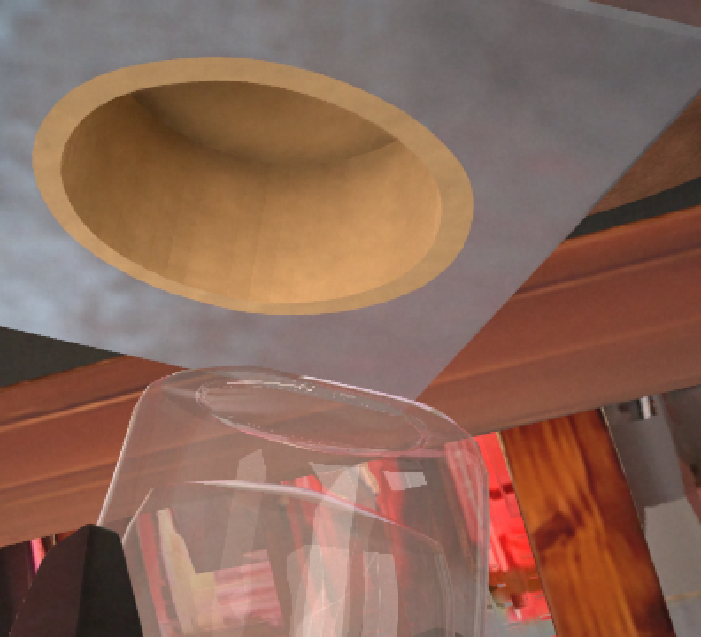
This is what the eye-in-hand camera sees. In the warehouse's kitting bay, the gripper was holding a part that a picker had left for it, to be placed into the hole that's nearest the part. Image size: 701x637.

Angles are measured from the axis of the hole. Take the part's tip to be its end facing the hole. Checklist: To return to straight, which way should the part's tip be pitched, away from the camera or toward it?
The tip should be pitched 8° away from the camera.
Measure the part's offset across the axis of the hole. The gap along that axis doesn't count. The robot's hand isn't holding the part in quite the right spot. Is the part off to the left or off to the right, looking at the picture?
It's off to the right.
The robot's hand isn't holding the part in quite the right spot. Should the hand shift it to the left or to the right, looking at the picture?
It should shift it to the left.
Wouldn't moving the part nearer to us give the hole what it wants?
Yes
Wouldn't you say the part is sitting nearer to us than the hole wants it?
No
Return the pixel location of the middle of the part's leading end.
(312, 413)
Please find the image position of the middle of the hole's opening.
(246, 208)
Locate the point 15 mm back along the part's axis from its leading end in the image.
(292, 525)
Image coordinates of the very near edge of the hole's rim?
(256, 82)
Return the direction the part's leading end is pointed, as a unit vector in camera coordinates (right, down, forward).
[0.21, -0.92, 0.32]
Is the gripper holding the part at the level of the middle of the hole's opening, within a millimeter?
No
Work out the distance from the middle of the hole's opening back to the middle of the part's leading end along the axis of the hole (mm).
29.6
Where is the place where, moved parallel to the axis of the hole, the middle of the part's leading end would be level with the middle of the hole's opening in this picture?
(337, 228)
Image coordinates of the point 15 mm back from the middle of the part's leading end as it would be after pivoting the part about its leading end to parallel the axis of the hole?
(297, 522)
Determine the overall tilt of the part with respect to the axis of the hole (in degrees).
8
